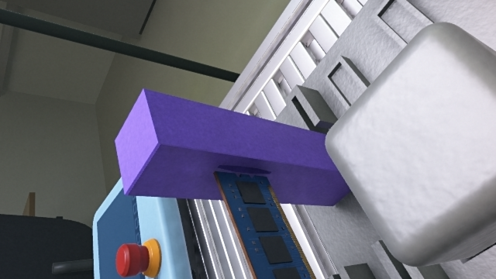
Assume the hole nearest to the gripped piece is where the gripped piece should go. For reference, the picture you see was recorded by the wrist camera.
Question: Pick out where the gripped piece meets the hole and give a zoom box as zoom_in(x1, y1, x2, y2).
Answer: zoom_in(180, 139, 320, 279)
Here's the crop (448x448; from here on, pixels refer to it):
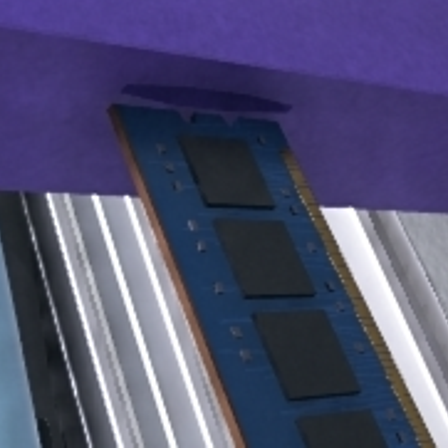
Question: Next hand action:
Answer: Shift the gripped piece 2.8 mm to the right. Then push it straight in.
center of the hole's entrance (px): (211, 99)
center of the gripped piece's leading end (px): (197, 115)
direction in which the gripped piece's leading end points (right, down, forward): [-0.35, -0.73, 0.59]
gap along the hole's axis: 1.4 mm
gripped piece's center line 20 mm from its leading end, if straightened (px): (248, 236)
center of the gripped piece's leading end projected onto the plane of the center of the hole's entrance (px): (193, 108)
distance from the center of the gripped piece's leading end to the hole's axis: 2.8 mm
